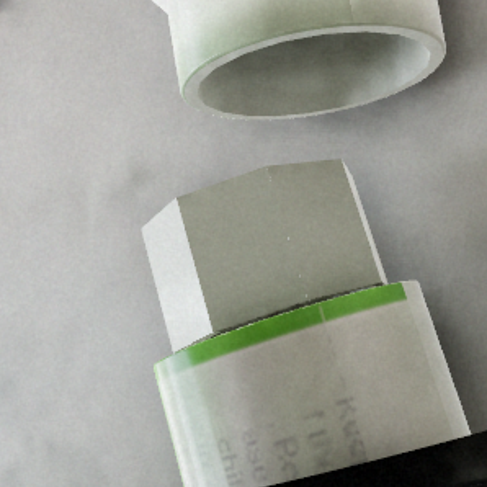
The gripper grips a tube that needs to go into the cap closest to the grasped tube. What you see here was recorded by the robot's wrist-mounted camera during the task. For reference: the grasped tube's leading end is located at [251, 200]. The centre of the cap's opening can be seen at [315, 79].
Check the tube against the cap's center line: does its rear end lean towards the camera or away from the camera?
Towards
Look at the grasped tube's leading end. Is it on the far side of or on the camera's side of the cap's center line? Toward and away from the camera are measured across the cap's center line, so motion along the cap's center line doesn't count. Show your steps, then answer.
Leading end at [251, 200], cap at [315, 79]
Gap along the axis ≈ 11.6 mm
Pushed straight in, it lands at [236, 100]
Its miss has a component of 8.5 px away from the camera
Scale that way ≈ 2.81 px/mm
Offset = 8.5 / 2.81 = 3.0 mm
So: Far side
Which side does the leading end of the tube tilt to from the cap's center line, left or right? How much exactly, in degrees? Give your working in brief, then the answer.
Leading end at [251, 200]
20 mm back along its center line: [305, 380]
If it were straight, that would be at [279, 386]
The difference has a component of 27.0 px right
At about 9.62 px/mm, that's 27.0 / 9.62 = 2.8 mm
Its rear end leans asin(2.8 / 20) = 8° that way, so its leading end points left
So: Left, 8 degrees
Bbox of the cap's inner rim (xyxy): [198, 32, 430, 115]
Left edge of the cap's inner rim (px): [198, 97]
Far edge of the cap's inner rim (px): [314, 112]
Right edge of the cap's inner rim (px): [429, 62]
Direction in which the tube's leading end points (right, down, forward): [-0.30, -0.93, 0.22]
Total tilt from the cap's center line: 9 degrees
